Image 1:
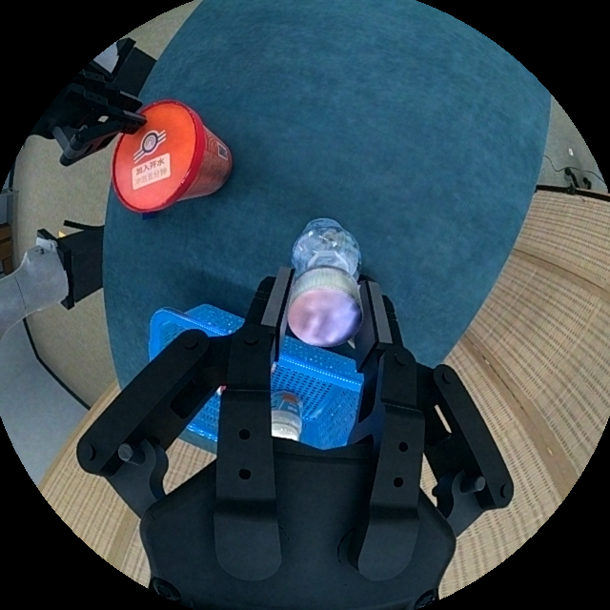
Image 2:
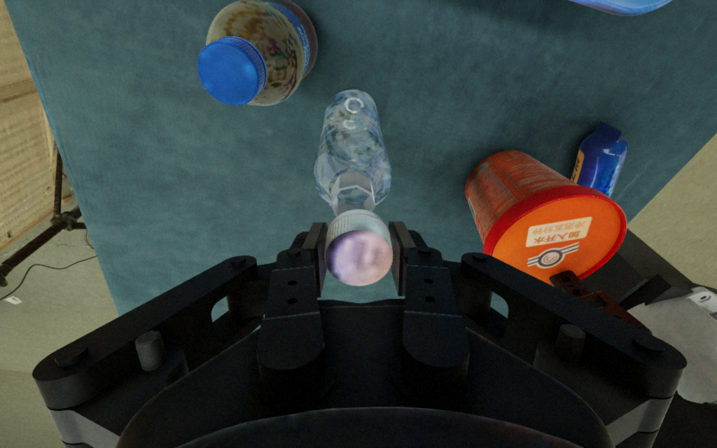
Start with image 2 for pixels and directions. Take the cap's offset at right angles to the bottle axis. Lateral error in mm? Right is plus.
2.6 mm
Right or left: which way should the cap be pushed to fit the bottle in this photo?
It should be pushed to the left.
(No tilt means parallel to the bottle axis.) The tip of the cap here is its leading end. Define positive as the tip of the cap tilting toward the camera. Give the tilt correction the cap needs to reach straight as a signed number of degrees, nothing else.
10
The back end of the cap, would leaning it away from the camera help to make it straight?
Yes
